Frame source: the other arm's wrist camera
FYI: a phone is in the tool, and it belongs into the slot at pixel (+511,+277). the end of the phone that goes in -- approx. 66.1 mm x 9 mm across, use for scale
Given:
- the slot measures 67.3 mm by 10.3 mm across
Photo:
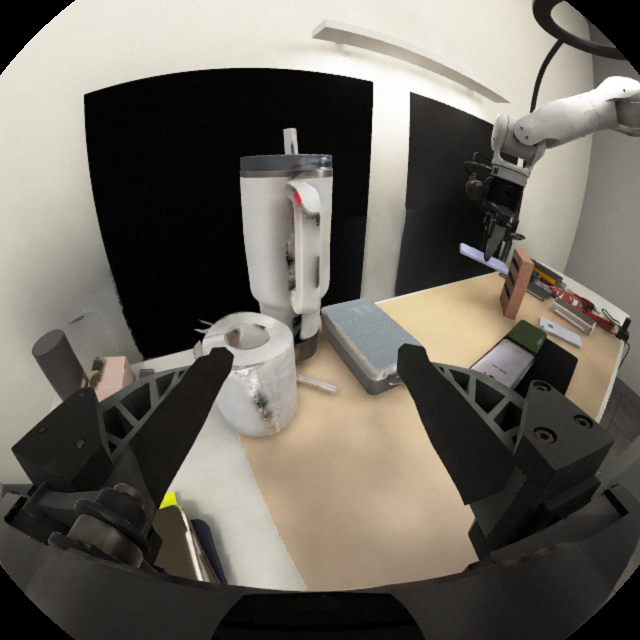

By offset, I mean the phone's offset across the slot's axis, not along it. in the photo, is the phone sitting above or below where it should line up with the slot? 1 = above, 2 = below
1

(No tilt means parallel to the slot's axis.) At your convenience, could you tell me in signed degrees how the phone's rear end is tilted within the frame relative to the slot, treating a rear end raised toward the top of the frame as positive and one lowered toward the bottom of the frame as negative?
+9°

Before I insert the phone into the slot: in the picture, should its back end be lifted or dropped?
Dropped
